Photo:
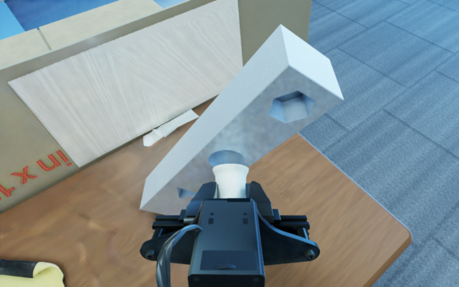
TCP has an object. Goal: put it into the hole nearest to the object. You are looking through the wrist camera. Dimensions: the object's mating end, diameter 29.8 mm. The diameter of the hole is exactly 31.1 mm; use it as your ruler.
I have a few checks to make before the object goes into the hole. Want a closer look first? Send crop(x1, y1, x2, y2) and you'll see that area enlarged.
crop(180, 120, 280, 220)
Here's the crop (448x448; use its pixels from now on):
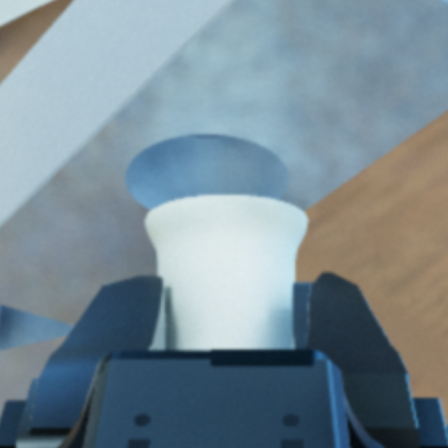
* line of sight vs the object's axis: 72°
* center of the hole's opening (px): (207, 180)
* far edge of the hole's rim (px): (207, 222)
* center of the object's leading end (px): (226, 220)
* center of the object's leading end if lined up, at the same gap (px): (206, 225)
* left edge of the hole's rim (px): (125, 180)
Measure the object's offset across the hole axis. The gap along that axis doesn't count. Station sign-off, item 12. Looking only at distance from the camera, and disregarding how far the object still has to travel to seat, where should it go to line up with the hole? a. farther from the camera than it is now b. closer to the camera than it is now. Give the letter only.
a
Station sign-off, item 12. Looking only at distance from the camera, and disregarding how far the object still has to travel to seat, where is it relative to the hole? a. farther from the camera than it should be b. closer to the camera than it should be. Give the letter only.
b
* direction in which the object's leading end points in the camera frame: [0.00, -0.92, 0.39]
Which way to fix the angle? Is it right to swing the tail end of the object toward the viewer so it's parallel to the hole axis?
yes
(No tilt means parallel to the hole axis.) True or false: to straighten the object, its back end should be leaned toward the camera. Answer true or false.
true
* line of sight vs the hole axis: 58°
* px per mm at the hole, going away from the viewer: 2.8
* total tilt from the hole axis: 13°
